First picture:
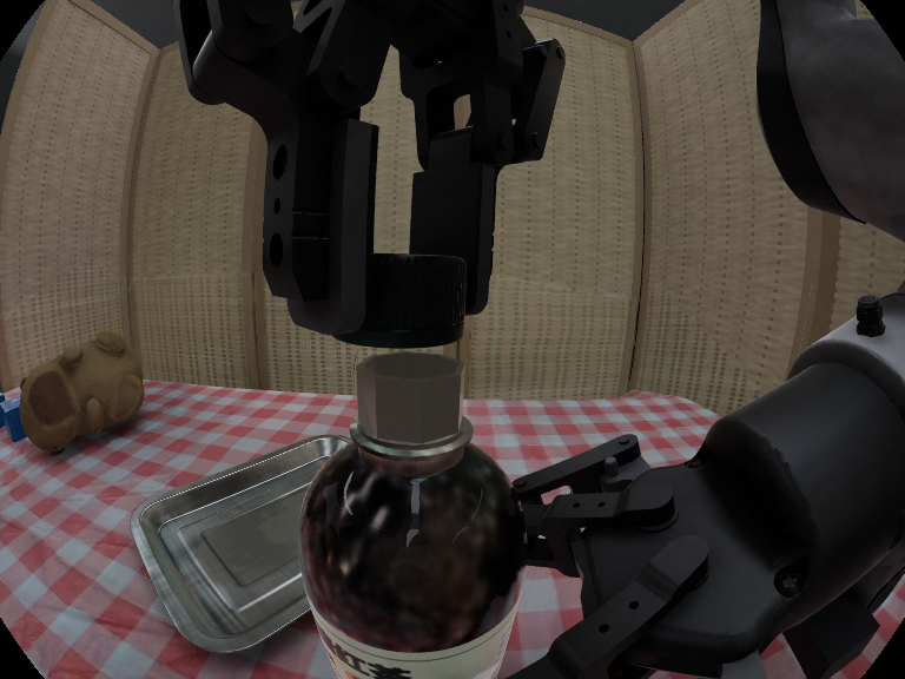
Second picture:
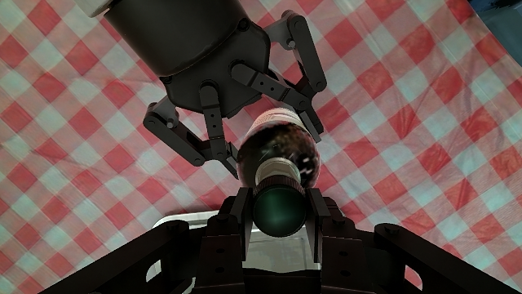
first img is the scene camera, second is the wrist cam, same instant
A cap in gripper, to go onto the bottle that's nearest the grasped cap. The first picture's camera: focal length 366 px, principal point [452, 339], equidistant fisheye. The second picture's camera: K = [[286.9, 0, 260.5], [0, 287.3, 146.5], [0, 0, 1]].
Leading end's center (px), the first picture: [397, 333]
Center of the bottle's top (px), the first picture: [411, 364]
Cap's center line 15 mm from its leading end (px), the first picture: [398, 265]
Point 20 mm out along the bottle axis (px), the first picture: [413, 272]
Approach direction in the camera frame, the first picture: [-0.04, 0.98, 0.20]
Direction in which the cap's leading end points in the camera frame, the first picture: [-0.05, 0.98, 0.21]
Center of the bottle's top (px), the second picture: [277, 188]
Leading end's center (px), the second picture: [279, 199]
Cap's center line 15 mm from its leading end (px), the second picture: [279, 210]
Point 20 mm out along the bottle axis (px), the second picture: [278, 202]
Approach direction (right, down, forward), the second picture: [0.06, -0.22, 0.97]
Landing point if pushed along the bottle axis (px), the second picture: [278, 195]
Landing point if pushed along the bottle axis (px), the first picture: [397, 360]

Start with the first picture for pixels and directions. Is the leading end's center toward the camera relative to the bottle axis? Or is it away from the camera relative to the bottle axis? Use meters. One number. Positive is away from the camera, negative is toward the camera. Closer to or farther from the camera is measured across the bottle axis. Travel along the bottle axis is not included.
0.003

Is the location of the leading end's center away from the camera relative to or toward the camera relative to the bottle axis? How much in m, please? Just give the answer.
Away, 0.003 m

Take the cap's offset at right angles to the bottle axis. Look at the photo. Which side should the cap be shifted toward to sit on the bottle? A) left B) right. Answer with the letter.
B

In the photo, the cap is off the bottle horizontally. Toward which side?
The left side

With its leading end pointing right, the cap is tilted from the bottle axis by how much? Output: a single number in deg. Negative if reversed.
-0.5

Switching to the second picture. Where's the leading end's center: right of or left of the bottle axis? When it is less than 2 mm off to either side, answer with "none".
none
